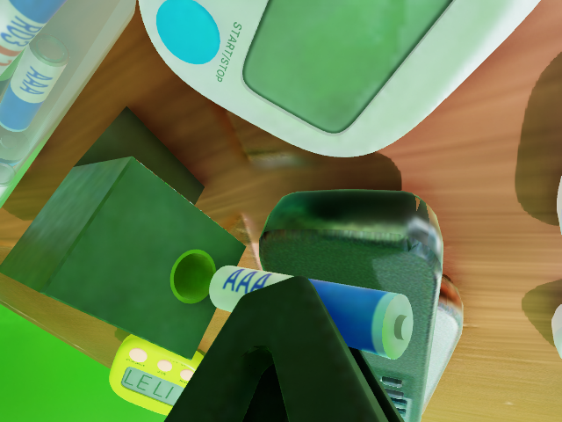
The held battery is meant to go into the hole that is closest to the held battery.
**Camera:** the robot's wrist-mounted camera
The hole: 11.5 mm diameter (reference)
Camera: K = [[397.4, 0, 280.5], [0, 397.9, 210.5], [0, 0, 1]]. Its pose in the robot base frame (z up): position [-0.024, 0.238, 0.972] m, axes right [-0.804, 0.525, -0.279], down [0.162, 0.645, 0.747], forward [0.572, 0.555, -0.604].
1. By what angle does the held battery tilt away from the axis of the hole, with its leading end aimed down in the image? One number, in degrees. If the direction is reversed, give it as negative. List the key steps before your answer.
Leading end at (225, 287)
30 mm back along its center line: (328, 310)
If it were straight, that would be at (327, 310)
The difference has a component of 0.1 px up in the image
At about 5.56 px/mm, that's 0.1 / 5.56 = 0.0 mm
Its tail end leans asin(0.0 / 30) = 0° that way
Answer: 0

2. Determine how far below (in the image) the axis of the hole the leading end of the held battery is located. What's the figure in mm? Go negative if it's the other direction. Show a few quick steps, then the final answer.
Leading end at (225, 287), hole at (194, 276)
Gap along the axis ≈ 9.7 mm
Pushed straight in, it lands at (201, 281)
Its miss has a component of 3.4 px down in the image
Scale that way ≈ 4.07 px/mm
Offset = 3.4 / 4.07 = 0.8 mm
Answer: 0.8

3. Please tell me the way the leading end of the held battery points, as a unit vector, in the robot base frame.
[0.97, -0.01, -0.22]

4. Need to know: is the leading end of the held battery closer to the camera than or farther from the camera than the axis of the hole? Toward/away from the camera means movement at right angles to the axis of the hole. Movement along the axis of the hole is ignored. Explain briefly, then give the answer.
Leading end at (225, 287), hole at (194, 276)
Gap along the axis ≈ 9.7 mm
Pushed straight in, it lands at (201, 281)
Its miss has a component of 8.6 px farther from the camera
Scale that way ≈ 3.28 px/mm
Offset = 8.6 / 3.28 = 2.6 mm
Answer: farther

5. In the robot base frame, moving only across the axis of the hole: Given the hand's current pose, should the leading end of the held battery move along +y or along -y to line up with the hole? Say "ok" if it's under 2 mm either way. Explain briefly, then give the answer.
Move down in the image ≈ -0.8 mm, along [0.21, 0.39, 0.90]
Move farther from the camera ≈ -2.6 mm, along [-0.09, 0.92, -0.38]
y: -0.8 × 0.39 + -2.6 × 0.92 = -2.7 mm
Answer: -y

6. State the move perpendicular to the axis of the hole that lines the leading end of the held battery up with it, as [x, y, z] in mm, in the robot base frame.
[0.1, -2.7, 0.3]

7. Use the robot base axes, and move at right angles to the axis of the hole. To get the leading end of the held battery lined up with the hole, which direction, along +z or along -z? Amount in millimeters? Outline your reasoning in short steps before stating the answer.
Move down in the image ≈ -0.8 mm, along [0.21, 0.39, 0.90]
Move farther from the camera ≈ -2.6 mm, along [-0.09, 0.92, -0.38]
z: -0.8 × 0.9 + -2.6 × -0.38 = 0.3 mm
Answer: 0.3 mm +z
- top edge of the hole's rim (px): (200, 253)
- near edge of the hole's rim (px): (174, 271)
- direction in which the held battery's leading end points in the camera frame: [-0.73, -0.01, 0.69]
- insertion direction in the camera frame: [-0.72, -0.01, 0.69]
